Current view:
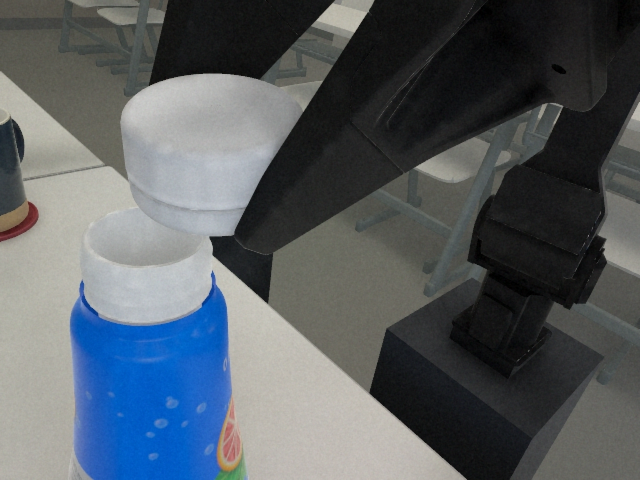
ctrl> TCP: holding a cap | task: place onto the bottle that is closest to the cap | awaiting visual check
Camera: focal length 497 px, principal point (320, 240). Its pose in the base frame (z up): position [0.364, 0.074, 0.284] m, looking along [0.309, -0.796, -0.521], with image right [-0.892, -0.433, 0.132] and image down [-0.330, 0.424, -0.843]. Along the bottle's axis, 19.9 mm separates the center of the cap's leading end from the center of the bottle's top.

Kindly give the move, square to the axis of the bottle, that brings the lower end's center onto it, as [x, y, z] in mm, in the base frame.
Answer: [19.6, 4.7, 0.0]
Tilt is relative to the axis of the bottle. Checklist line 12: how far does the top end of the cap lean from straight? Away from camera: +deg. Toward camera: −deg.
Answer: -9°
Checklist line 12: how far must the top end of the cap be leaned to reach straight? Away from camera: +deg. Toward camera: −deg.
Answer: 9°
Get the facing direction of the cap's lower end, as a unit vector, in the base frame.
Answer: [0.03, -0.17, -0.98]
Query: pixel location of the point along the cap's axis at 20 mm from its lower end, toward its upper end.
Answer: (215, 108)
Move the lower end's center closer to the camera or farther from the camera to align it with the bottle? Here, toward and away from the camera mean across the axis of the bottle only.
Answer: farther
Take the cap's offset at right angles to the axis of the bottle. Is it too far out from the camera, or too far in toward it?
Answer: Too far in toward the camera, 9 mm.
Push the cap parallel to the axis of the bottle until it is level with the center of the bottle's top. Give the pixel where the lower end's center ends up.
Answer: (217, 251)
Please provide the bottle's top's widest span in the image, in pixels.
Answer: 127 px
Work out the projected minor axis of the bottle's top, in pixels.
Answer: 64 px
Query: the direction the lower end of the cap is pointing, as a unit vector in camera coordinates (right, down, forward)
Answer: [-0.08, 0.75, 0.66]
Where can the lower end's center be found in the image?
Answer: (219, 184)
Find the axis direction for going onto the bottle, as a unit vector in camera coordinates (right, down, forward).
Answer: [-0.13, 0.84, 0.52]
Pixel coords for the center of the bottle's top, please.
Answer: (147, 234)
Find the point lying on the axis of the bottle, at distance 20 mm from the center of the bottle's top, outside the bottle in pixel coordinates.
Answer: (143, 166)
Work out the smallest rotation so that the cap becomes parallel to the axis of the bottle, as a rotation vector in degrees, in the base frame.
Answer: [10, 2, 0]
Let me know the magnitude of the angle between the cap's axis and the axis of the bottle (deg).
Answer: 10°
